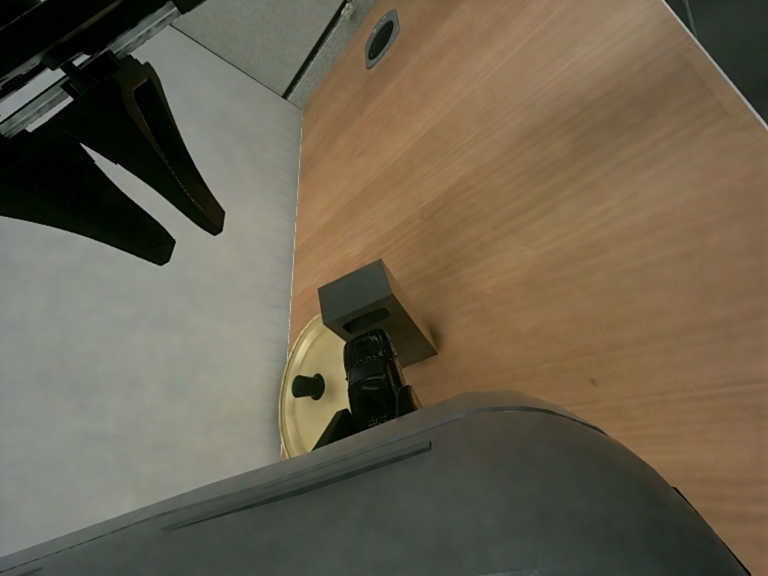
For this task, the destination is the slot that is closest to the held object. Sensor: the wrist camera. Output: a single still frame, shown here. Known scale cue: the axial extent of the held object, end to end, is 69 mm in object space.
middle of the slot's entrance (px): (366,320)
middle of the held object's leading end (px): (363,334)
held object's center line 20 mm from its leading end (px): (371,366)
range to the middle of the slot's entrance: 20.0 cm
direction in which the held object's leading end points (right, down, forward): [-0.25, -0.78, 0.58]
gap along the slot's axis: 9 mm
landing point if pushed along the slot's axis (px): (360,321)
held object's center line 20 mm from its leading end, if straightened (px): (371,366)
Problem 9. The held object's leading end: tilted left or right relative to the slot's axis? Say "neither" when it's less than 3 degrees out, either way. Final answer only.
neither
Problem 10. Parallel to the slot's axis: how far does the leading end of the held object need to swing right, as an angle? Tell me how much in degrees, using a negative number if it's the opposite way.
+1
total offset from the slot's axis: 3 mm
